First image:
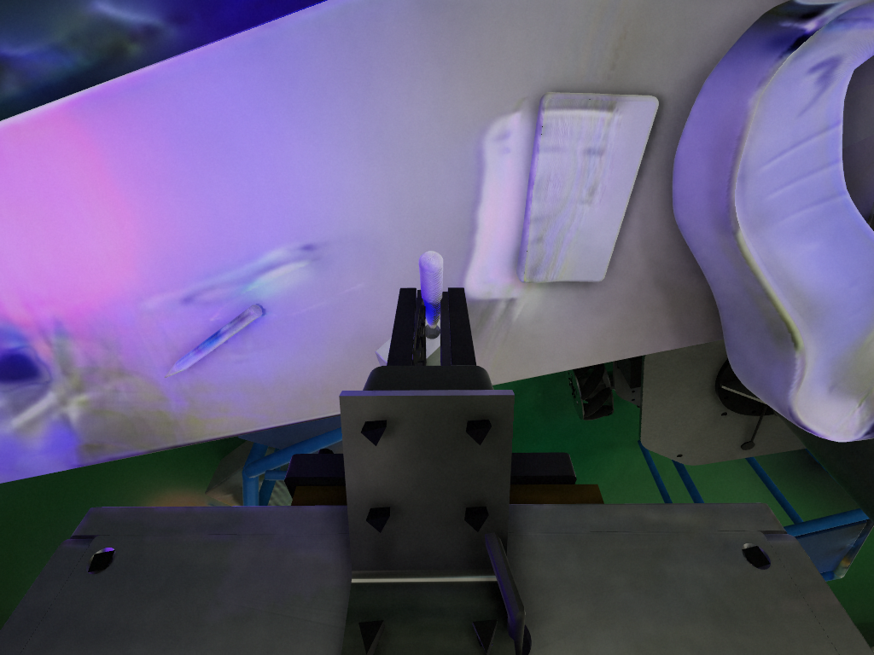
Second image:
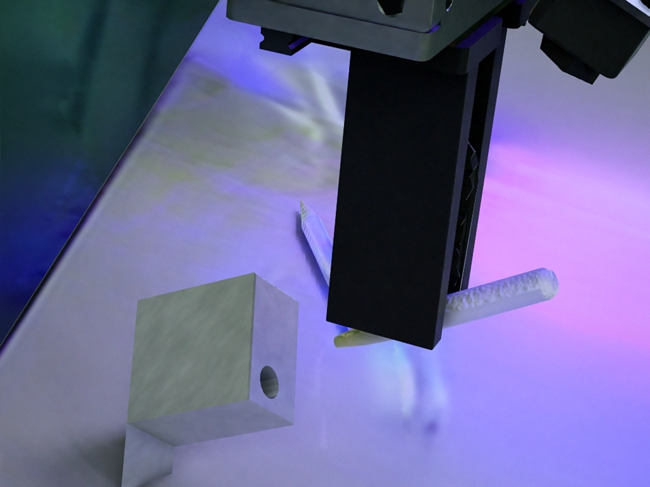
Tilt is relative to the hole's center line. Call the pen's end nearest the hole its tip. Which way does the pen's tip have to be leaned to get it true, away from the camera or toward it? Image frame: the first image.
Toward

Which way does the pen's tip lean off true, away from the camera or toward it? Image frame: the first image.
Away

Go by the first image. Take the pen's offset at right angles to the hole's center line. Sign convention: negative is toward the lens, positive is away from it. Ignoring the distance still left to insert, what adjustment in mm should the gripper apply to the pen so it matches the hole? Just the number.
7.2
